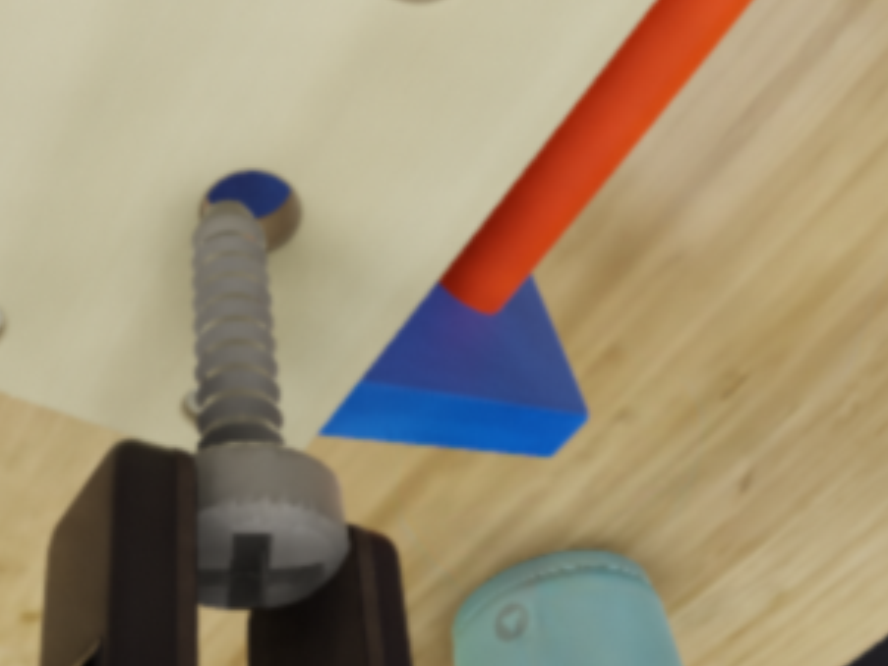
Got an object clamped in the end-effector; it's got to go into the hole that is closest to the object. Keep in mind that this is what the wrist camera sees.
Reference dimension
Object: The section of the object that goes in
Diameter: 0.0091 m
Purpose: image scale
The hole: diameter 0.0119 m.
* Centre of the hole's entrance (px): (250, 214)
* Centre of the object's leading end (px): (226, 216)
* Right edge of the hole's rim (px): (298, 211)
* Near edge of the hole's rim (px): (248, 173)
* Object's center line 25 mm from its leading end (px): (236, 370)
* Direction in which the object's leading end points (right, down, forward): [-0.06, -0.82, 0.57]
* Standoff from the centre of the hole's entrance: 2.8 mm
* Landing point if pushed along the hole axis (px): (226, 205)
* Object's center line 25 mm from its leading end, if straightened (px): (233, 342)
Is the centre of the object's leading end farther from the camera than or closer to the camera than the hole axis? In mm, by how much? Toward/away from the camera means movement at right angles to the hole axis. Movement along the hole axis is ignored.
1.6 mm closer
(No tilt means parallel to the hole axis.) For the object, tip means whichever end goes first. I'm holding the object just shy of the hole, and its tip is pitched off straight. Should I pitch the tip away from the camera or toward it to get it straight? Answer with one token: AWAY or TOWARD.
AWAY
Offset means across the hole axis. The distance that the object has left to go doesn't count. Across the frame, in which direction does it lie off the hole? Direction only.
left
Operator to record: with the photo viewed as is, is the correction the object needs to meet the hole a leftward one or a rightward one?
Rightward
